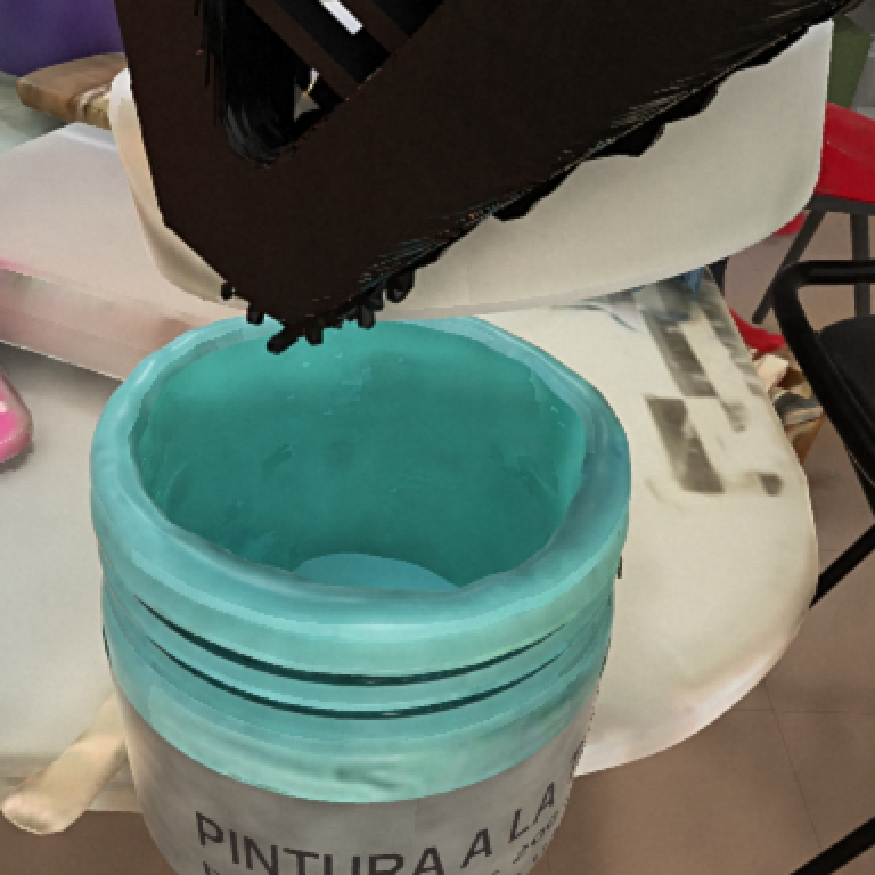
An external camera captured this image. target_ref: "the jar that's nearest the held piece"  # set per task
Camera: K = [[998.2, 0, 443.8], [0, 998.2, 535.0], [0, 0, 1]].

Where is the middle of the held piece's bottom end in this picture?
(473, 191)
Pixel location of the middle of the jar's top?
(370, 423)
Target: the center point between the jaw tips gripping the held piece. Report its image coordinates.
(464, 155)
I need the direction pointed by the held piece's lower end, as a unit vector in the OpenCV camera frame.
[0.11, 0.82, 0.56]
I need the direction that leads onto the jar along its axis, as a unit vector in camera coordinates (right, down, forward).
[-0.08, 0.75, 0.66]
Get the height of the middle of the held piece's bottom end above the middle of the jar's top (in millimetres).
30.1
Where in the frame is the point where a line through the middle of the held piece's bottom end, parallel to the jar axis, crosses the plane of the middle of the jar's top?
(450, 424)
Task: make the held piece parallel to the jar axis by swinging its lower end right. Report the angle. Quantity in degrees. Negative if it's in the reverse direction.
-11.0
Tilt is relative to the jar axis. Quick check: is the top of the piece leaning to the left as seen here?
Yes.
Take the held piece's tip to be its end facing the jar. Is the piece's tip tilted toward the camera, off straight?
Yes.
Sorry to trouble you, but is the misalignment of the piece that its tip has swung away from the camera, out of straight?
No
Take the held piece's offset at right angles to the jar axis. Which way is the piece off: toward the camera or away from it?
Away from the camera, 1.2 mm.
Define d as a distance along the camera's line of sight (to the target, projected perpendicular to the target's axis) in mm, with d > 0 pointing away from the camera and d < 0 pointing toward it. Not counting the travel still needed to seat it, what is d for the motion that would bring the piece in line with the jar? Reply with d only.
-1.2
